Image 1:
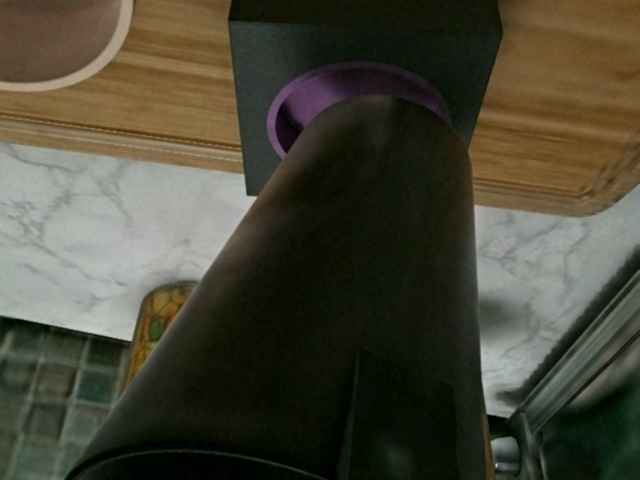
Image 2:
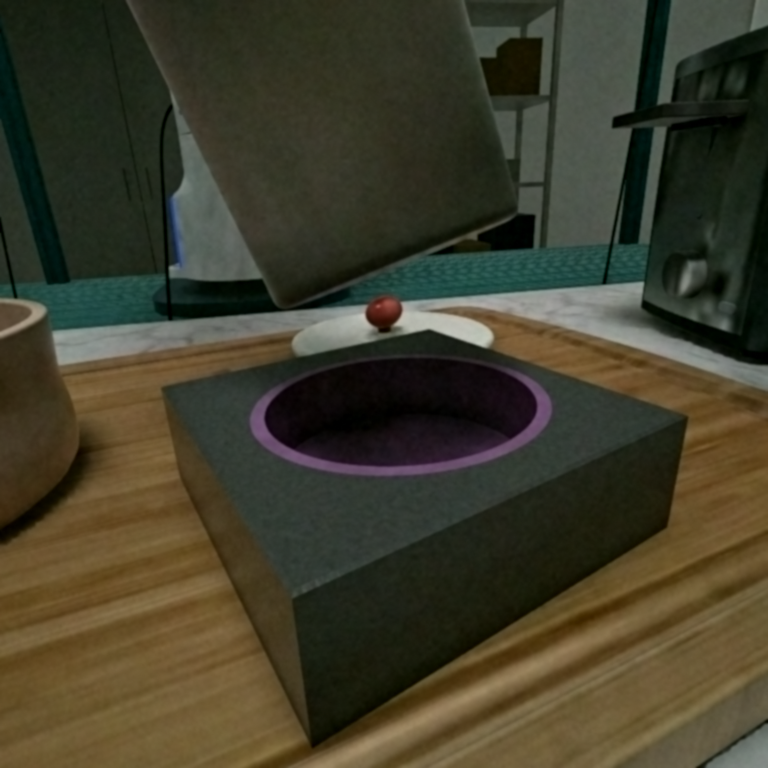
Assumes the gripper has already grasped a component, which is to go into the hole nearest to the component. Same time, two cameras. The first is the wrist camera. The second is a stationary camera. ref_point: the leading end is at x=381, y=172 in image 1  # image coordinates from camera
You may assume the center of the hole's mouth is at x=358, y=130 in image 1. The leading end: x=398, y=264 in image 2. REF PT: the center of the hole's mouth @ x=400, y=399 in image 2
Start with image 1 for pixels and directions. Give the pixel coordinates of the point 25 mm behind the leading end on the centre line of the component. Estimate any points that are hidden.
x=371, y=205
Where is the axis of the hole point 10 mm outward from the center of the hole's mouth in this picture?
x=358, y=147
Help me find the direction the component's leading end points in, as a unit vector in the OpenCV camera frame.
[0.22, -0.58, 0.79]
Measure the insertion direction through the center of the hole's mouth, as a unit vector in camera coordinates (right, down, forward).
[0.04, -0.82, 0.57]
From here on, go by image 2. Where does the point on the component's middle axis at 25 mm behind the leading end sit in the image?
x=365, y=177
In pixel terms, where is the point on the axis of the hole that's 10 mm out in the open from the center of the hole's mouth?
x=399, y=365
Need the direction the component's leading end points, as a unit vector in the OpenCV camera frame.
[0.37, 0.91, 0.18]
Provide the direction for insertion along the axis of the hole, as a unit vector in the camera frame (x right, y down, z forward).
[0.04, 0.93, 0.36]
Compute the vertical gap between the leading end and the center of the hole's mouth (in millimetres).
35
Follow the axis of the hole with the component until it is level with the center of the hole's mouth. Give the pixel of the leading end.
x=401, y=380
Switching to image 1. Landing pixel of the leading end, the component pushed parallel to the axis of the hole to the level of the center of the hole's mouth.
x=380, y=111
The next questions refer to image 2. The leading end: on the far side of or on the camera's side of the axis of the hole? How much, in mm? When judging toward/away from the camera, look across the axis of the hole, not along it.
15 mm to the far side
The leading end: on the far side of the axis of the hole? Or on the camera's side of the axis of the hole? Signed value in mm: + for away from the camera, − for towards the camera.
15
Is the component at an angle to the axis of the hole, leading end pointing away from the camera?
No
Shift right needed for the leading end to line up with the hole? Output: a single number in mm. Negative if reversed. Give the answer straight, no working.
0
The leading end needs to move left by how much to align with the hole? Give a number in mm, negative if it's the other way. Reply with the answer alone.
0
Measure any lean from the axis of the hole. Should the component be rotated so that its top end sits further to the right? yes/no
yes
